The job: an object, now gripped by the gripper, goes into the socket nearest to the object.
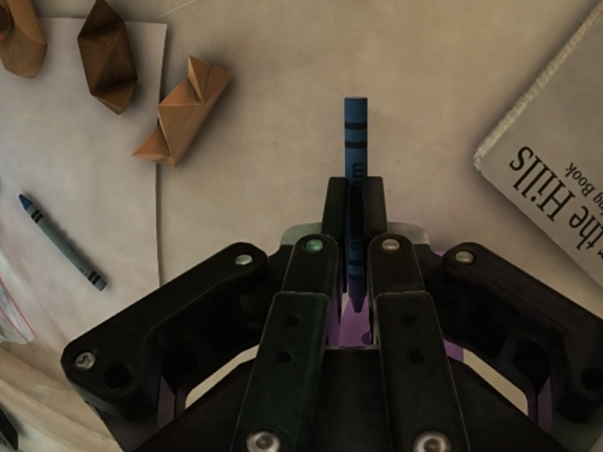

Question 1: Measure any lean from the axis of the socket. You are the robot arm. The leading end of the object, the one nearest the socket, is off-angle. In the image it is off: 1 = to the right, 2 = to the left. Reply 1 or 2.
2

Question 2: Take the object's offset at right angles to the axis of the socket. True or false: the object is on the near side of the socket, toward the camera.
False

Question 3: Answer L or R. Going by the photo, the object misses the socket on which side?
L

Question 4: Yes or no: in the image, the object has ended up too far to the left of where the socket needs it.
Yes
